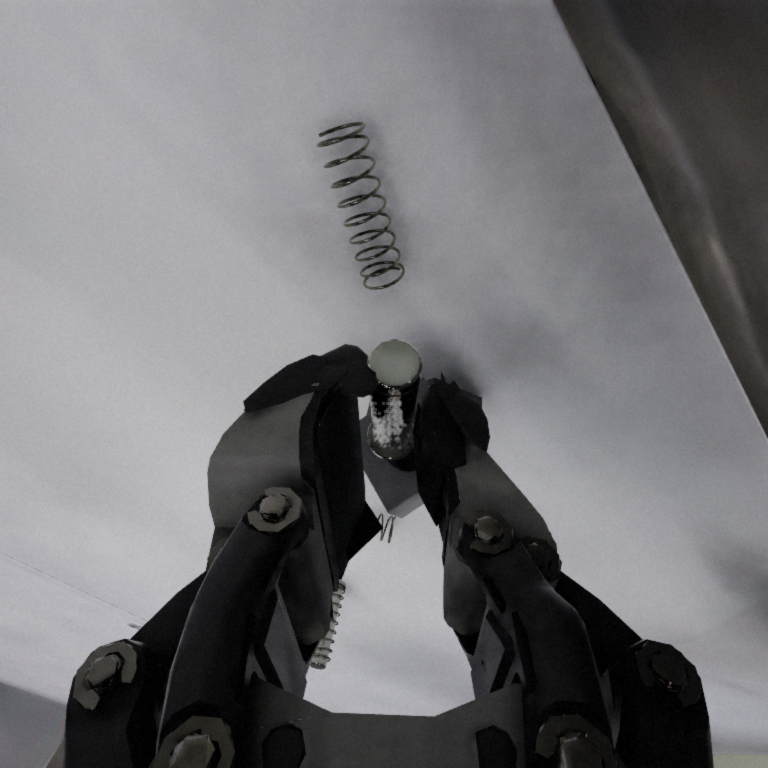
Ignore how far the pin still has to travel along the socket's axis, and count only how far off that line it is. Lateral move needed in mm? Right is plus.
1 mm
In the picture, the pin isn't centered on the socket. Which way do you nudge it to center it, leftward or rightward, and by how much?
Rightward, 1 mm
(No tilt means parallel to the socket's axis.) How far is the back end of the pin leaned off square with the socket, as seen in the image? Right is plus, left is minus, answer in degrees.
16°
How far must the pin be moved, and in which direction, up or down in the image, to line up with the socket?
3 mm up
